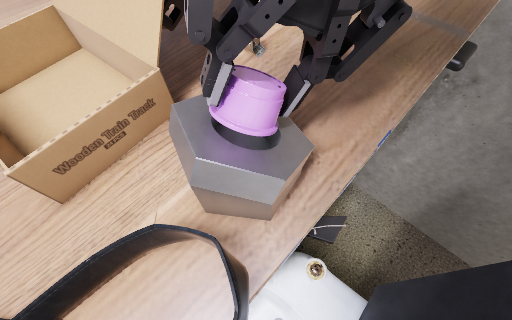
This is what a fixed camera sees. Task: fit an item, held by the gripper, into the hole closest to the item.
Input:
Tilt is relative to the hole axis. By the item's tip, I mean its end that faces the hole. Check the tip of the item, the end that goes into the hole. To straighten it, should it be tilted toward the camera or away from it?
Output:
Away from it
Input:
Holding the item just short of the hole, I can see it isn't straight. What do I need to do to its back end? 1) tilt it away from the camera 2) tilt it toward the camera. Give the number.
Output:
2
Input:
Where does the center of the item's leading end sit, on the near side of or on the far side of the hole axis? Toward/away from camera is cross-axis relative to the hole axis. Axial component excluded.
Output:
Far side
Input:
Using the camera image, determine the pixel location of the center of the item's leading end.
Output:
(243, 117)
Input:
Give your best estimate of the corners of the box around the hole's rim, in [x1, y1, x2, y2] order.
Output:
[211, 105, 281, 150]
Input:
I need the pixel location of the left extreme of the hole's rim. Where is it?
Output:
(212, 113)
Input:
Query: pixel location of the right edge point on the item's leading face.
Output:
(277, 129)
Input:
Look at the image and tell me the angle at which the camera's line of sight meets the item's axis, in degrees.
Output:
67
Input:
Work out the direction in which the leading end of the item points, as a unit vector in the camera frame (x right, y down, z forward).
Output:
[-0.32, 0.79, 0.52]
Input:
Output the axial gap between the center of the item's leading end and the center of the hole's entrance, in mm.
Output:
5.0
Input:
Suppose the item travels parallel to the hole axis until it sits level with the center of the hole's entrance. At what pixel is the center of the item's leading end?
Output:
(242, 122)
